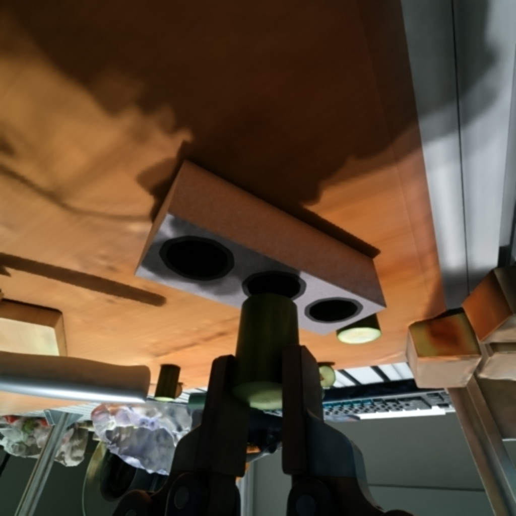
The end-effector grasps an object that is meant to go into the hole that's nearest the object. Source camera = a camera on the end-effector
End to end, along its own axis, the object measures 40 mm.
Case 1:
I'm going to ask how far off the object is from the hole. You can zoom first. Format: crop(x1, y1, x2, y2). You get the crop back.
crop(140, 230, 380, 470)
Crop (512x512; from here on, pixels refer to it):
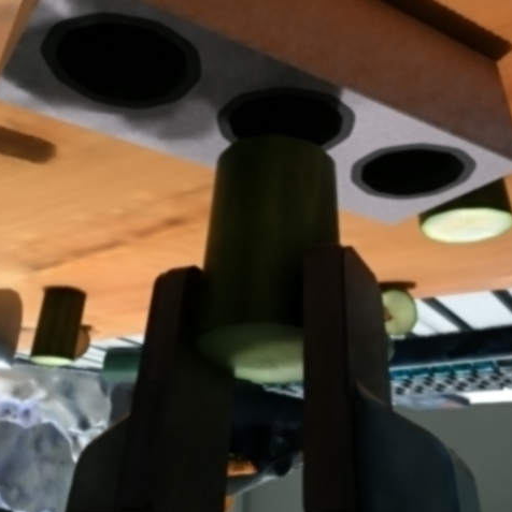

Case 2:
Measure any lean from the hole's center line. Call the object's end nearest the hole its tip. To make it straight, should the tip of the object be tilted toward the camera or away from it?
The tip should be tilted 10° toward the camera.

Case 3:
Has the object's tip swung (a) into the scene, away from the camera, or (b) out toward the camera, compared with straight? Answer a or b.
a

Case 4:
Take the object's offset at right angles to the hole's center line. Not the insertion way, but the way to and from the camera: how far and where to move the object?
2.2 mm farther from the camera

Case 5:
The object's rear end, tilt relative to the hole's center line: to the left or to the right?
left

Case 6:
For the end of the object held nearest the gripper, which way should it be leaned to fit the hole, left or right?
right

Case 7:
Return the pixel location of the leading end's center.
[275, 172]

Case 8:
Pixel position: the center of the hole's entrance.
[285, 126]

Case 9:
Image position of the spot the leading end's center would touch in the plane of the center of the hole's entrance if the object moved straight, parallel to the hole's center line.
[275, 121]

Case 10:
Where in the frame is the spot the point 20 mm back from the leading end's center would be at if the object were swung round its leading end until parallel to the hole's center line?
[276, 260]

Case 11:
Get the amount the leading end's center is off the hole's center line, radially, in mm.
3.2
